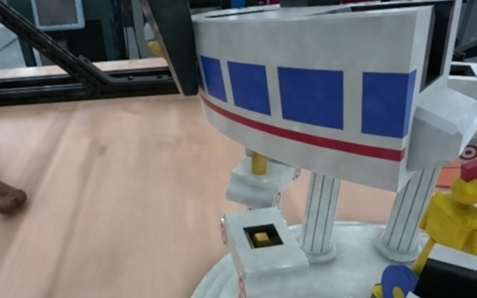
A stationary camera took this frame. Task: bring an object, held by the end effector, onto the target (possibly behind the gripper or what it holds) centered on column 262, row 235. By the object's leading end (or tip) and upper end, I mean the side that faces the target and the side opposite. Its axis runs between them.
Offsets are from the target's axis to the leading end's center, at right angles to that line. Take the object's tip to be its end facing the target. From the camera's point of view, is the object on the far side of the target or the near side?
The near side

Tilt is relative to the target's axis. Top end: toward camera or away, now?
away

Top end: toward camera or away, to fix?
toward

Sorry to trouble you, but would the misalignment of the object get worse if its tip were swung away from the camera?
No

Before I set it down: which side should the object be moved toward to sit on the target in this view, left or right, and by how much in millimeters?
Left, 1 millimeter

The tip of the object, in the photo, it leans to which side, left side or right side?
right

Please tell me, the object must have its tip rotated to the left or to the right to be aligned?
To the left.
